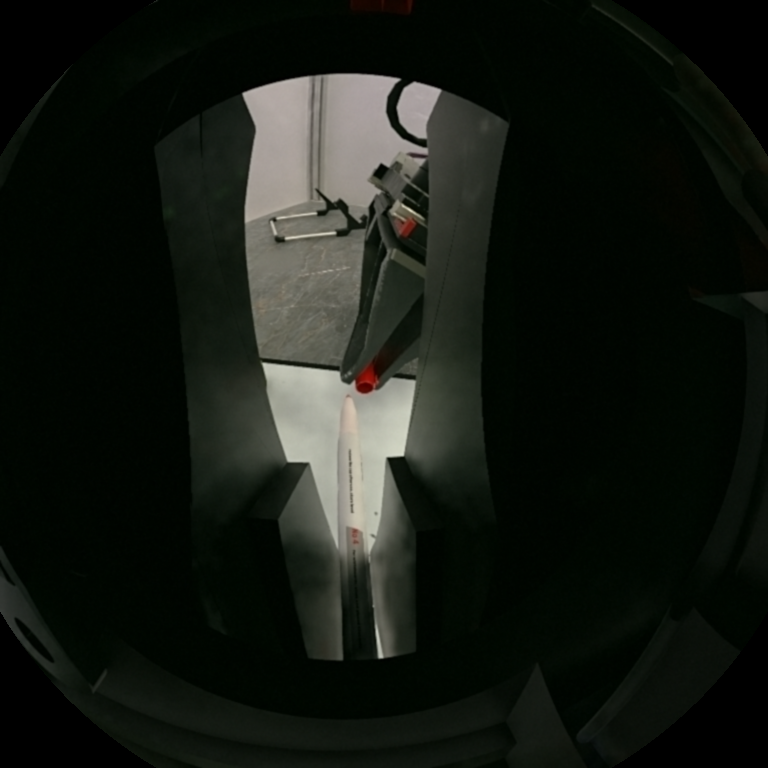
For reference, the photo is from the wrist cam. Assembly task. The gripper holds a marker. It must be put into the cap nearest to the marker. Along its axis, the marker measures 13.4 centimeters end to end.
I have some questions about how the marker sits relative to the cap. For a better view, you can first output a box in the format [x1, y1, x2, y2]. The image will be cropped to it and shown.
[290, 360, 390, 460]
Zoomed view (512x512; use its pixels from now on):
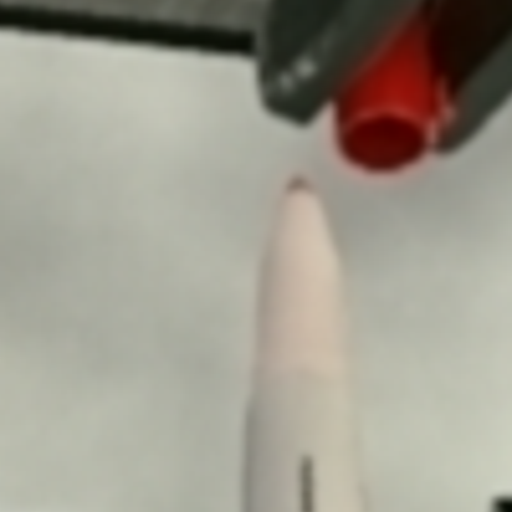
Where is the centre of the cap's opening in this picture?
[384, 142]
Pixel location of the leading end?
[298, 181]
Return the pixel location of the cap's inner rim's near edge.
[383, 113]
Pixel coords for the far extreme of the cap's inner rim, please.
[384, 170]
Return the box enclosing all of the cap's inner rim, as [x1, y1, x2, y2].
[342, 114, 425, 170]
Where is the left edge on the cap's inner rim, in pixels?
[342, 144]
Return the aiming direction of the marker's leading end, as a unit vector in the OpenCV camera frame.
[-0.10, -0.58, 0.81]
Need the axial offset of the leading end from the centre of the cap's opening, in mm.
7 mm
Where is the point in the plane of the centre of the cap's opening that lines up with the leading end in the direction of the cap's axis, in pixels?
[297, 128]
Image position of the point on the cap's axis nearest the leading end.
[387, 194]
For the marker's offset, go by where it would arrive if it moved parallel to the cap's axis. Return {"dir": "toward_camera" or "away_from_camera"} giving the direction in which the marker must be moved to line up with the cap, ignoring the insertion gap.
{"dir": "away_from_camera"}
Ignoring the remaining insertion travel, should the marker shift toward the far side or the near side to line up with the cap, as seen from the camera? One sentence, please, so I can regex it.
It should shift toward the far side.
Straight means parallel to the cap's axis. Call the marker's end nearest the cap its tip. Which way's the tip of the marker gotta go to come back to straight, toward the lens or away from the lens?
Toward
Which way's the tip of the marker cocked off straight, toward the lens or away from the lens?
Away
